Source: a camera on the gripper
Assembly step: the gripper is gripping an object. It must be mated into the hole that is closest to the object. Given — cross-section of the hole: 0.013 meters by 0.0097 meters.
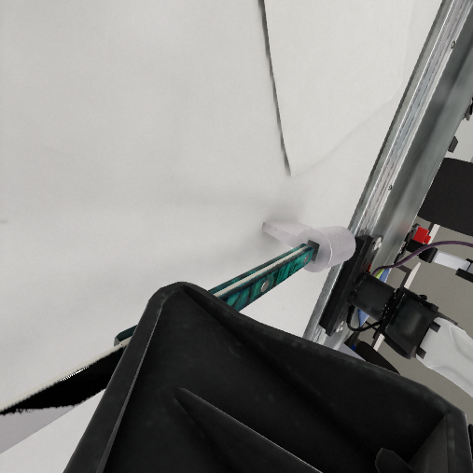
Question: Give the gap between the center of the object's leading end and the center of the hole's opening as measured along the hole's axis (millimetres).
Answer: 2.6
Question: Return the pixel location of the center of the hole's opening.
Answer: (311, 250)
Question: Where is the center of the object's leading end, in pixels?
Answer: (308, 251)
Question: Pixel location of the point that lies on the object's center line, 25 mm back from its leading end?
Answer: (290, 262)
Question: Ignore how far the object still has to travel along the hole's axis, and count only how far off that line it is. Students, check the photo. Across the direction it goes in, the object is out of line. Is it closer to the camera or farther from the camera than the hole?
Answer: Farther
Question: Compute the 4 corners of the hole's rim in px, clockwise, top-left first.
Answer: (308, 239), (320, 244), (314, 262), (303, 256)
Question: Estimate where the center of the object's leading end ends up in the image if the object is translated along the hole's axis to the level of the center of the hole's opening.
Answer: (309, 251)
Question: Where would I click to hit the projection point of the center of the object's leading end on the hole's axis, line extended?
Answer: (309, 250)
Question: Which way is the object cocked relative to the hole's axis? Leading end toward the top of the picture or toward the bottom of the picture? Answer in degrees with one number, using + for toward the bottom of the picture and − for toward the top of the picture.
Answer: -7
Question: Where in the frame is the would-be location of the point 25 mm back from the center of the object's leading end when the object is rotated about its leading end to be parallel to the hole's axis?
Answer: (286, 257)
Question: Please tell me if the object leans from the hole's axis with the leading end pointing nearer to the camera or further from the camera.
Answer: further
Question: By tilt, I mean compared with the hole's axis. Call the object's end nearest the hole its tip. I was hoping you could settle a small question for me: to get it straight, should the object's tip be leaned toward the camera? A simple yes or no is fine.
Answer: Yes
